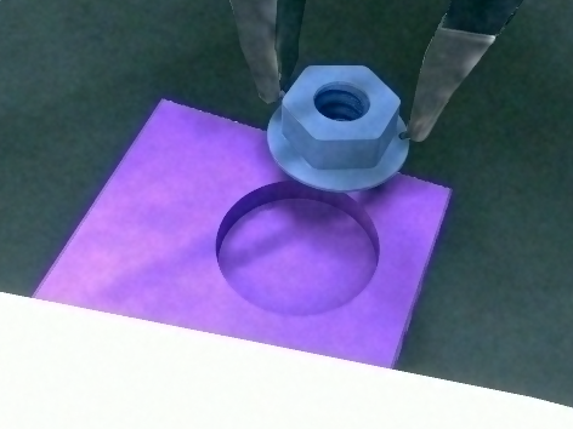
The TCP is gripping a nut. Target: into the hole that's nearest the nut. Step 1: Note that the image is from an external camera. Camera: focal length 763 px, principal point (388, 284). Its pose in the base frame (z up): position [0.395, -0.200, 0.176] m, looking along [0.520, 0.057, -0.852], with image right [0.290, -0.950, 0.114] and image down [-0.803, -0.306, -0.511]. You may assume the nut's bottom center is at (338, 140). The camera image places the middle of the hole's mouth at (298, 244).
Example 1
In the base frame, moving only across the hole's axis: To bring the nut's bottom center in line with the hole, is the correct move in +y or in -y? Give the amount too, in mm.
+y, 1.1 mm
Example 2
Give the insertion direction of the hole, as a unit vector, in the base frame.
[0.00, 0.00, -1.00]
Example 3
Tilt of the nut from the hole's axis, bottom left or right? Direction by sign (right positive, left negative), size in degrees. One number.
0
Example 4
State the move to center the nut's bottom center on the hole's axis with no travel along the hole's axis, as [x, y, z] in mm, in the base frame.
[-23.9, 1.1, 0.0]
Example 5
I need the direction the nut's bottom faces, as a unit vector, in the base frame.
[-0.05, -0.01, -1.00]
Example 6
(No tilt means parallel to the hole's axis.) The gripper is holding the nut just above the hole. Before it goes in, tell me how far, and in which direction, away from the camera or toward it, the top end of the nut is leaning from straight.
3 degrees, away from the camera
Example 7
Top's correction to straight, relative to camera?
3° toward the camera.
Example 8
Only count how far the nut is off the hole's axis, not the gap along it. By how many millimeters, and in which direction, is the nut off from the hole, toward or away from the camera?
22.5 mm away from the camera
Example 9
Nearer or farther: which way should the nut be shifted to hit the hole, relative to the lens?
Nearer
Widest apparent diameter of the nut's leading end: 142 px
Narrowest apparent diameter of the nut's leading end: 102 px
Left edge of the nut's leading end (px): (267, 134)
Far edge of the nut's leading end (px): (340, 91)
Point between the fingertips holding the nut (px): (344, 120)
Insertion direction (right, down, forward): [-0.11, 0.51, 0.85]
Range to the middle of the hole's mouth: 18.3 cm
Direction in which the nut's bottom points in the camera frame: [-0.12, 0.56, 0.82]
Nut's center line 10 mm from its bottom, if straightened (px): (341, 110)
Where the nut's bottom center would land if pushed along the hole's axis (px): (335, 172)
